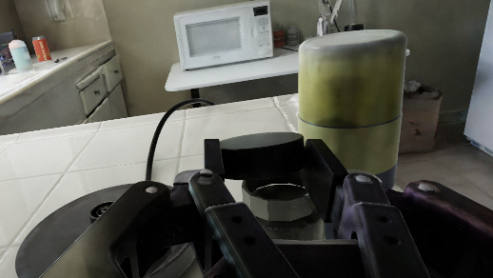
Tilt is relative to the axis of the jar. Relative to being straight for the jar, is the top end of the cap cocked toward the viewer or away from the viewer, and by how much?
Away from the viewer, 13°
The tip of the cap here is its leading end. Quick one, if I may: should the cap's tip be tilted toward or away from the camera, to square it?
Away
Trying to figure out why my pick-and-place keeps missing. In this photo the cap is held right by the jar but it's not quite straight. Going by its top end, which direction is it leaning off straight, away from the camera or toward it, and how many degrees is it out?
Away from the camera, 13°
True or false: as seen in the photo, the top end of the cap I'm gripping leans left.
True
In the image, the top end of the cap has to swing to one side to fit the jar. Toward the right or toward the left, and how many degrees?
Toward the right, 2°
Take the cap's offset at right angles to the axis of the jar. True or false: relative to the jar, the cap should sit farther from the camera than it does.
True
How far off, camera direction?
2.7 mm too close to the camera.
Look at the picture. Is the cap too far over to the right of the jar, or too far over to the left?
left
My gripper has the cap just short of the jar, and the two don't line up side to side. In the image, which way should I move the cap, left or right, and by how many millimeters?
Right, 9.8 mm
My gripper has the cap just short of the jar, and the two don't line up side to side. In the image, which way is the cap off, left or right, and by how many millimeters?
Left, 9.8 mm
